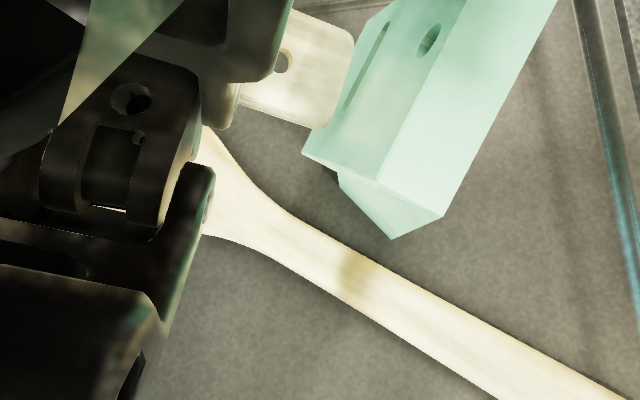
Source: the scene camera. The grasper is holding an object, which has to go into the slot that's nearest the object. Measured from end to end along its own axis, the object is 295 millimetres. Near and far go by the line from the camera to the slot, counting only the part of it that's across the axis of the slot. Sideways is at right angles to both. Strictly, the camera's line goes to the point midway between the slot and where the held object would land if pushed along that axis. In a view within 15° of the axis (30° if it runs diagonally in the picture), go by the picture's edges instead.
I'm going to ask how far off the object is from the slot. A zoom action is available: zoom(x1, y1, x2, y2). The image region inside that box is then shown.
zoom(220, 0, 500, 280)
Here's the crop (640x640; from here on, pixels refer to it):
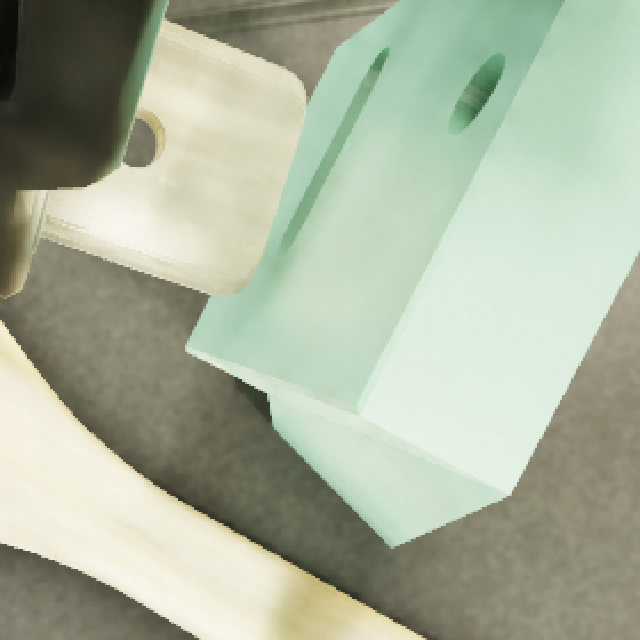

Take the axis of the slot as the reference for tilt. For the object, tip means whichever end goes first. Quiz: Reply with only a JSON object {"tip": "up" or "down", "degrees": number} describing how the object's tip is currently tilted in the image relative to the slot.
{"tip": "up", "degrees": 8}

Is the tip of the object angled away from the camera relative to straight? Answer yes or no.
yes

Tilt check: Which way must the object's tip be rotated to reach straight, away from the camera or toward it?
The tip must be rotated 7° toward the camera.

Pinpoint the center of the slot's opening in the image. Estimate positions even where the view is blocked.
(331, 154)

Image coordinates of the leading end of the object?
(276, 194)

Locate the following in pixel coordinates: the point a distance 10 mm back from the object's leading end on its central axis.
(198, 164)

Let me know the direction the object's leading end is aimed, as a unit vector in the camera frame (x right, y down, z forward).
[0.91, 0.26, 0.32]

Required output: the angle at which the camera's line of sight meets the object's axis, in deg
73

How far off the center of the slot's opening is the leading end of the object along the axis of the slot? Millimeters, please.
3.9 mm

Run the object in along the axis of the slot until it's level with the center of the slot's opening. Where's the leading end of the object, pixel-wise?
(304, 210)

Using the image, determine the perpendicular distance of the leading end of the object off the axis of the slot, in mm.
7.4
